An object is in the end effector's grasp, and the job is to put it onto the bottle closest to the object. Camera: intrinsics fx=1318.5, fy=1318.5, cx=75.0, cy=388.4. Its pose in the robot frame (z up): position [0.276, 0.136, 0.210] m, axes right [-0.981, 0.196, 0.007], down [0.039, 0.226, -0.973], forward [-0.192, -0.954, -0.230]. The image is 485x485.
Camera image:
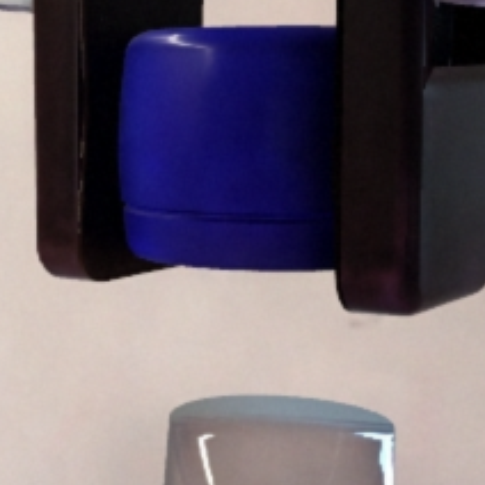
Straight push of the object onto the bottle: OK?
Not yet. Move the object 2 mm right and 3 mm toward the camera. Then guide it straight on.
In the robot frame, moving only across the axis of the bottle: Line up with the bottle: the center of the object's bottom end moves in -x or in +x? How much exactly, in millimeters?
1 mm -x
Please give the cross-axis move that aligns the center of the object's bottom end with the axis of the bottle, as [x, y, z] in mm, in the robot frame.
[-0.9, 3.2, 0.0]
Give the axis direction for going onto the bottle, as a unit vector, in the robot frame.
[0.00, 0.00, -1.00]
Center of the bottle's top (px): (280, 420)
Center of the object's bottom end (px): (267, 253)
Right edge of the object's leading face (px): (413, 255)
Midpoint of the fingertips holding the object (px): (255, 288)
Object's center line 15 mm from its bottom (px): (272, 101)
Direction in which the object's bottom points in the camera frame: [0.00, 0.97, 0.23]
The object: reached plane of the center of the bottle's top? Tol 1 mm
No
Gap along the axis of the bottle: 17 mm
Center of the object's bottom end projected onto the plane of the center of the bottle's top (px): (261, 412)
